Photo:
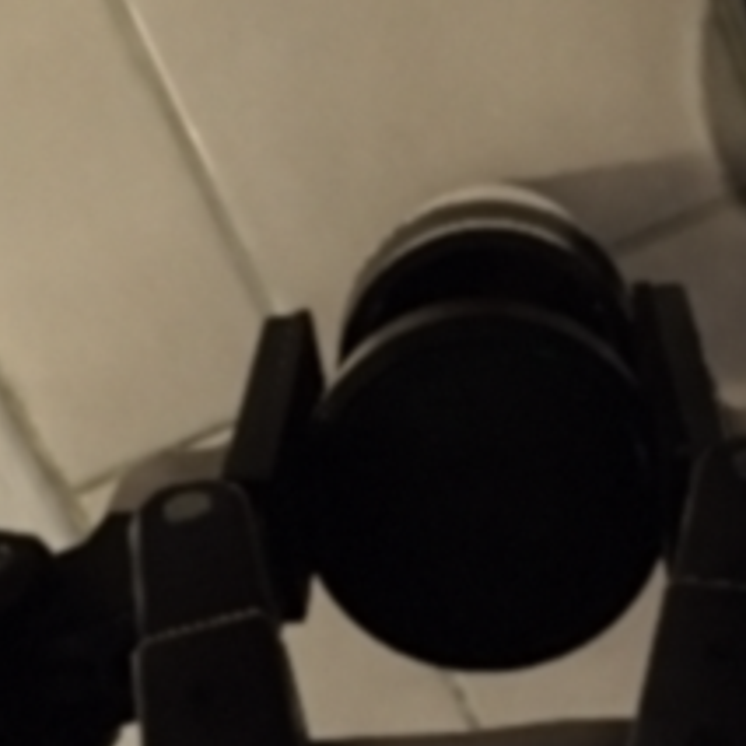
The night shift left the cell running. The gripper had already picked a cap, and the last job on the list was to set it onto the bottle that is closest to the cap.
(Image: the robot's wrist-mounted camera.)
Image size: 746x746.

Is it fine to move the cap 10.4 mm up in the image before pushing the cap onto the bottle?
No. Tilt the cap's rear end 2° up in the image, pivoting on its leading end. Then make that move, and slide it straight on.
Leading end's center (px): [485, 470]
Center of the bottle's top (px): [488, 380]
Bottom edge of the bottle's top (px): [488, 526]
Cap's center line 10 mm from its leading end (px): [484, 495]
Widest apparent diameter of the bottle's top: 304 px
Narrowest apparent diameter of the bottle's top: 297 px
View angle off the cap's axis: 17°
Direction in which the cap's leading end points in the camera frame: [0.00, -0.31, 0.95]
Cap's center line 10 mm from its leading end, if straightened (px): [484, 492]
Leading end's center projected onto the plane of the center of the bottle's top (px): [486, 458]
